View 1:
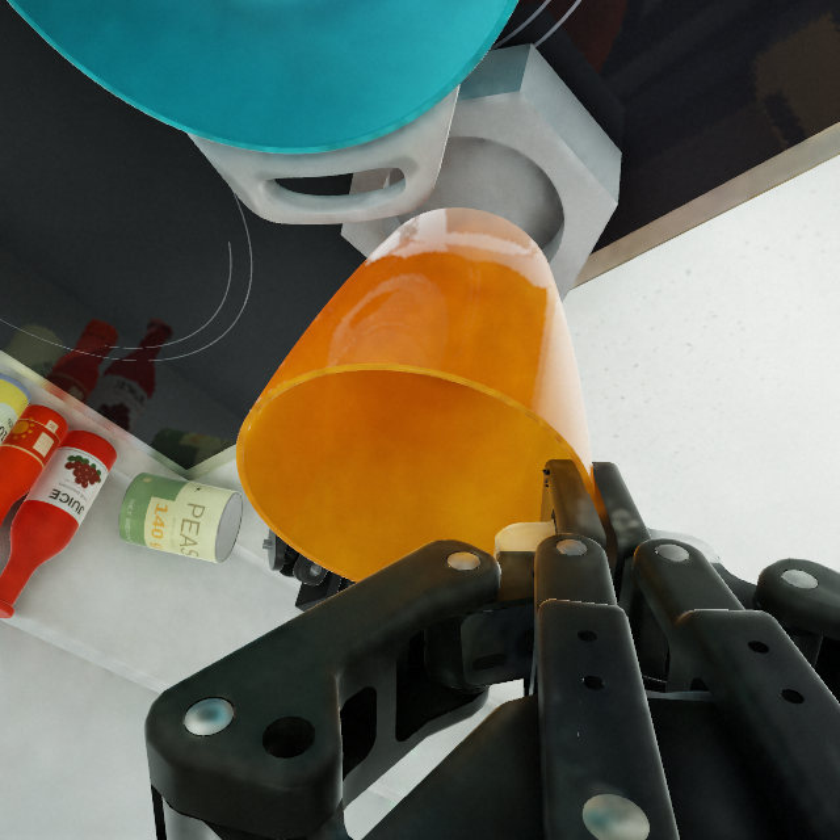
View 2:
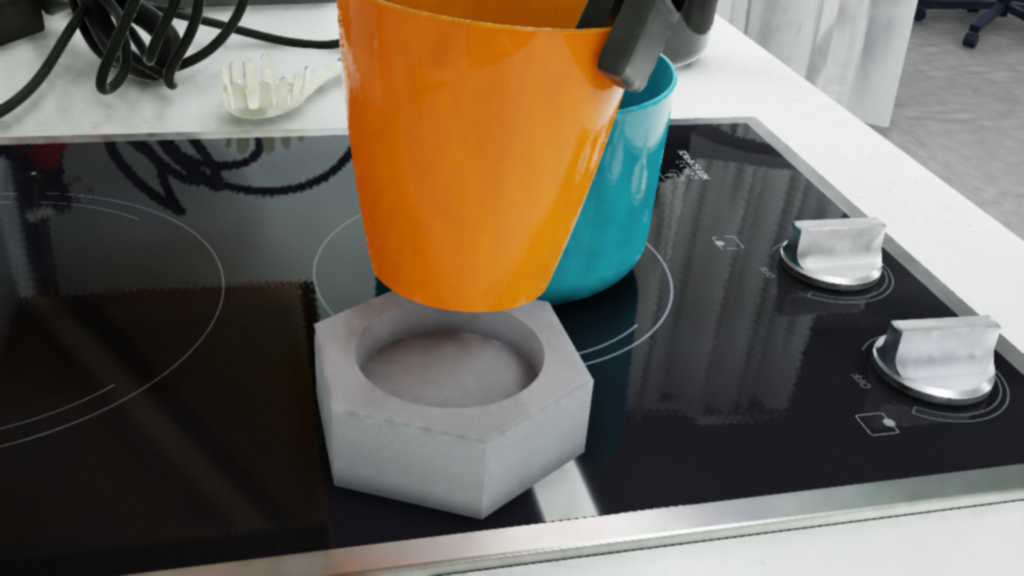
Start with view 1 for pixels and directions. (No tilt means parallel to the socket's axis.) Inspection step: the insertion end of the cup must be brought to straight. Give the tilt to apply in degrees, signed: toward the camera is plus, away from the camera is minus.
5°
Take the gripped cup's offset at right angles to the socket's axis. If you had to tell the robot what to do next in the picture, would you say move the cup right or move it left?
I'd say move it left.
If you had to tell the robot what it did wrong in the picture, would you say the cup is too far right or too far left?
I'd say it's too far right.
